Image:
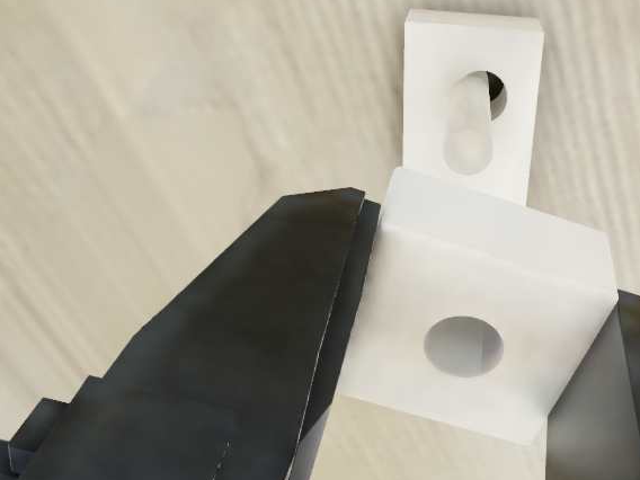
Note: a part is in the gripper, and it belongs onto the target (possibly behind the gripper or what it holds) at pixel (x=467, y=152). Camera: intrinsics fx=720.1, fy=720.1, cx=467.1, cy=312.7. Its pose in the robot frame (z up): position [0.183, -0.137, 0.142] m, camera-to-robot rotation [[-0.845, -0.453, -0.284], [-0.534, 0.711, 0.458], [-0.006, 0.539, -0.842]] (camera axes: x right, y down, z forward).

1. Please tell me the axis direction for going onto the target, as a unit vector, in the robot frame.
[0.00, 0.00, -1.00]
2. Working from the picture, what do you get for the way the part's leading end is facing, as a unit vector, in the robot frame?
[0.01, -0.11, -0.99]
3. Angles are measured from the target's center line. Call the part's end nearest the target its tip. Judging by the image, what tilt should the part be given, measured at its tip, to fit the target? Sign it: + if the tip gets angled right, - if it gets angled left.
-3°
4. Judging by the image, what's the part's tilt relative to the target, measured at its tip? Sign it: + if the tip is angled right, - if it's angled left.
3°
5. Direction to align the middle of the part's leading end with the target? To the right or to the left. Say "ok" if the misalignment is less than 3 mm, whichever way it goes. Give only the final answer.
ok
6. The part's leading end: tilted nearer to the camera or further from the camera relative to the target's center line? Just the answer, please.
Nearer
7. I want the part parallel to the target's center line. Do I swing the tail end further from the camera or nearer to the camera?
Nearer
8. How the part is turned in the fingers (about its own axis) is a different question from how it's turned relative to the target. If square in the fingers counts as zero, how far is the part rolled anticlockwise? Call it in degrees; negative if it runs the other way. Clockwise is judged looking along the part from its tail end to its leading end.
0
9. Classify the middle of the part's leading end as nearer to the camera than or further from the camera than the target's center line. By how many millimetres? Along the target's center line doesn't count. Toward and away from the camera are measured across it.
7 mm further
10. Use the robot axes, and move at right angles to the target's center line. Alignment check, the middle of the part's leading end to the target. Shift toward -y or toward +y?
-y
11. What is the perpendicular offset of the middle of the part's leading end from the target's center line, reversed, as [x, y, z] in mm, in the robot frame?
[4.3, -5.7, 0.0]
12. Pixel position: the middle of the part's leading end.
(470, 281)
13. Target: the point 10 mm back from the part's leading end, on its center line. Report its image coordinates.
(466, 324)
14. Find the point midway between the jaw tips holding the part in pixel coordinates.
(473, 308)
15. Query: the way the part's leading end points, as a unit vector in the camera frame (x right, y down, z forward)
[0.06, -0.62, 0.78]
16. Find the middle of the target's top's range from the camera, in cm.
13.3 cm
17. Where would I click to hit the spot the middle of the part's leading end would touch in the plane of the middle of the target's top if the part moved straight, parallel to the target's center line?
(470, 189)
